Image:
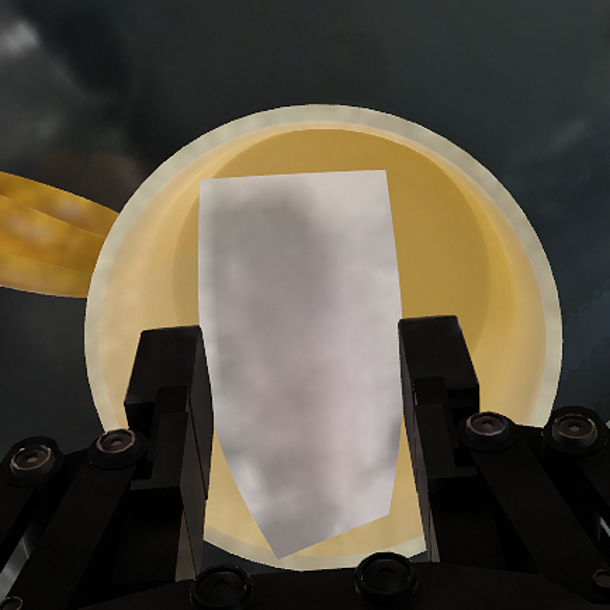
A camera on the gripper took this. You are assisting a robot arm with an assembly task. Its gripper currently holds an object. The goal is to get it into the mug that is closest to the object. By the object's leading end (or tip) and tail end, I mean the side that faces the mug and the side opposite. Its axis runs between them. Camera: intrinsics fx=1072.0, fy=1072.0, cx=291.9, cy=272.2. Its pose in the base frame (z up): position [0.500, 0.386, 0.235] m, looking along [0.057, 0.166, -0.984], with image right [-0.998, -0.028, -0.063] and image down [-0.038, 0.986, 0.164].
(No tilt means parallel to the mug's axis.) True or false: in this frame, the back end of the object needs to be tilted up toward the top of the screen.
False
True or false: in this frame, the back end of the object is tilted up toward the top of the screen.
True
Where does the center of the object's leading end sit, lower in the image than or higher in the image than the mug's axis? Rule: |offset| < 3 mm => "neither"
Higher
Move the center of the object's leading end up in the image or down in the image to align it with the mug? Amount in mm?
Down, 5 mm
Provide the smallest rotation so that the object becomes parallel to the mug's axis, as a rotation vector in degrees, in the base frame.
[-16, 2, 0]
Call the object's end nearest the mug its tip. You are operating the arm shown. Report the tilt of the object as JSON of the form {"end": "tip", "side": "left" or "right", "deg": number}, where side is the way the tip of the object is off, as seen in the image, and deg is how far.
{"end": "tip", "side": "left", "deg": 2}
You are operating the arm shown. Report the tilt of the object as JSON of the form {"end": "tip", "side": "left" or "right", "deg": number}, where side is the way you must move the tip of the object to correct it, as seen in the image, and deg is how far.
{"end": "tip", "side": "right", "deg": 2}
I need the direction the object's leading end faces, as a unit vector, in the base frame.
[0.03, 0.27, -0.96]
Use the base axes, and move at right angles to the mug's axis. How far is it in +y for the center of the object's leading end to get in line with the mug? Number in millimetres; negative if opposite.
5
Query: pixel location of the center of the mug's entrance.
(319, 347)
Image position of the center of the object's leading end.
(302, 388)
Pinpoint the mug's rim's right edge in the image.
(549, 350)
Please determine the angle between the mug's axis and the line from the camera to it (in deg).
14°
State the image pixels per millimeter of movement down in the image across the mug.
5.1
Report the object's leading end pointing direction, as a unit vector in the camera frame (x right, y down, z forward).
[0.02, 0.10, 0.99]
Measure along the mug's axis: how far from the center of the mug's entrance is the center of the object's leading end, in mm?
Hard to tell when looking along the axis: about 29 to 51 mm. A look from the side would help.
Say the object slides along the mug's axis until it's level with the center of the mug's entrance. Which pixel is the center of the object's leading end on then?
(315, 322)
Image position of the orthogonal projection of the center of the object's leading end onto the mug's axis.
(307, 420)
